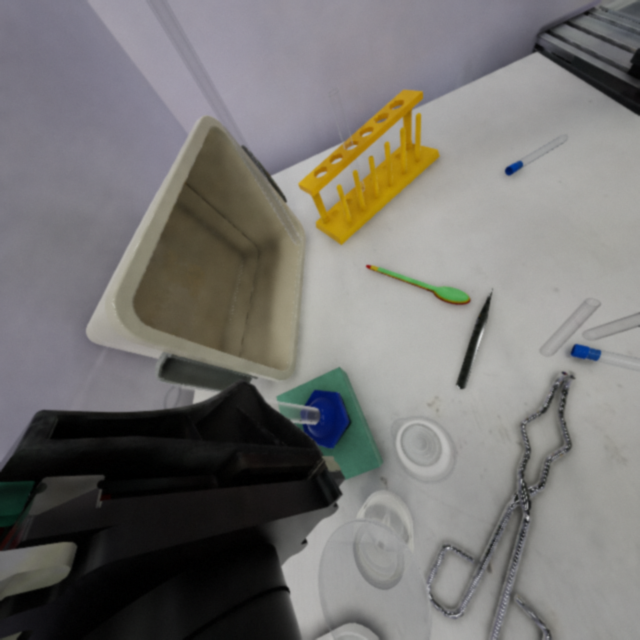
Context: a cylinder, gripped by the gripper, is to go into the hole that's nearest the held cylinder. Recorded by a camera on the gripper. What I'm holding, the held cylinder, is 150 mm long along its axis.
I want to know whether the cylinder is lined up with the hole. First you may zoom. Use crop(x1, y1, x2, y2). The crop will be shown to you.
crop(90, 290, 430, 630)
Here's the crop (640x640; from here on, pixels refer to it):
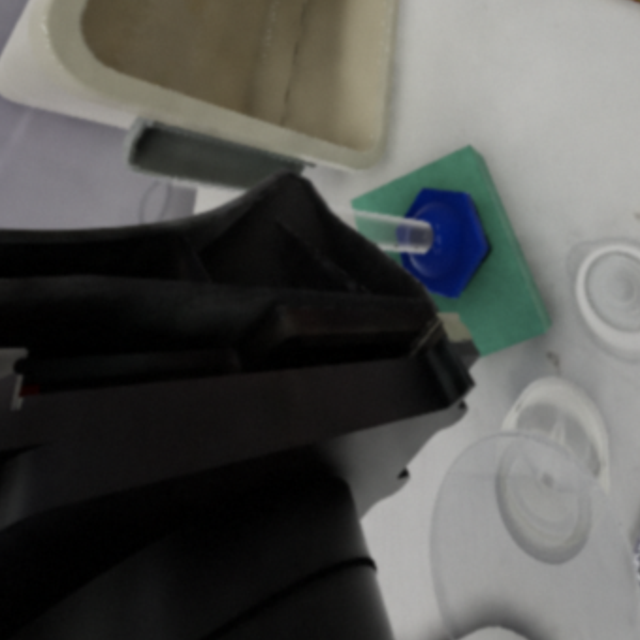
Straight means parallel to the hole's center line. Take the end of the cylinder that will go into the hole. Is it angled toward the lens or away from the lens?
Toward the lens
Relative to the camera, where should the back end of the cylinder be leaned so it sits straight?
Toward the camera
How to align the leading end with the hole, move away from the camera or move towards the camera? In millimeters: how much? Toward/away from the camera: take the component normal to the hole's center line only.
Away, 6.3 mm
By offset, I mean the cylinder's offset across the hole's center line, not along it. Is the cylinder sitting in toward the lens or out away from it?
in
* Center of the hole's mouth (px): [441, 240]
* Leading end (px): [441, 239]
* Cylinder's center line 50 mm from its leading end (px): [380, 231]
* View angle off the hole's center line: 19°
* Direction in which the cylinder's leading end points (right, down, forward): [0.58, 0.38, 0.72]
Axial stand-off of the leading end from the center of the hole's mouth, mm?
Hard to tell from this far: probably 0 to 24 mm. A closer look would settle it.
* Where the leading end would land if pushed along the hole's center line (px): [451, 240]
